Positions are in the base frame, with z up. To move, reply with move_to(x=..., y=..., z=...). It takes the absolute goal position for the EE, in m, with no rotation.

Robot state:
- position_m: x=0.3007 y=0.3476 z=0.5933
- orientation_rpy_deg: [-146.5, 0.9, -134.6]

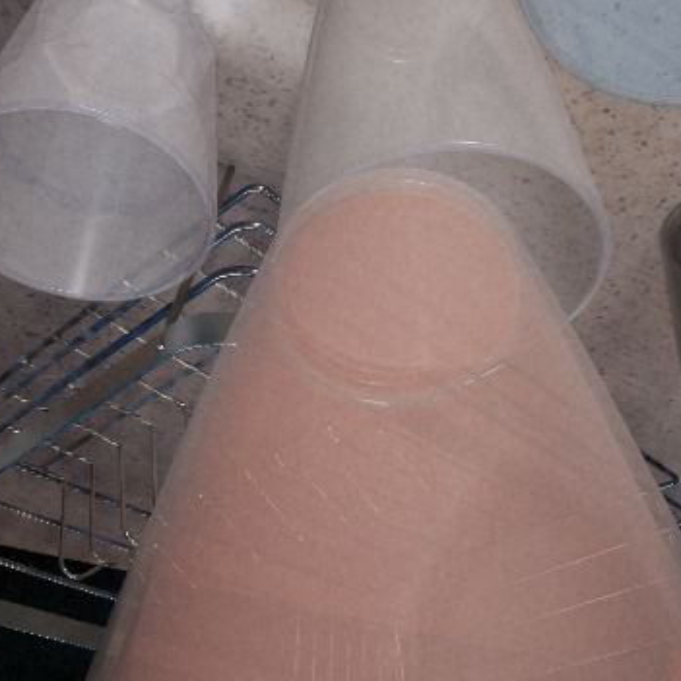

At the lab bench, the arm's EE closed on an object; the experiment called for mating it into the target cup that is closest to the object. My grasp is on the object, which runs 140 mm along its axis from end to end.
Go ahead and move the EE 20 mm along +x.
move_to(x=0.3207, y=0.3476, z=0.5933)
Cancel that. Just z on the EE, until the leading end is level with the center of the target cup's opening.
move_to(x=0.3007, y=0.3476, z=0.5813)
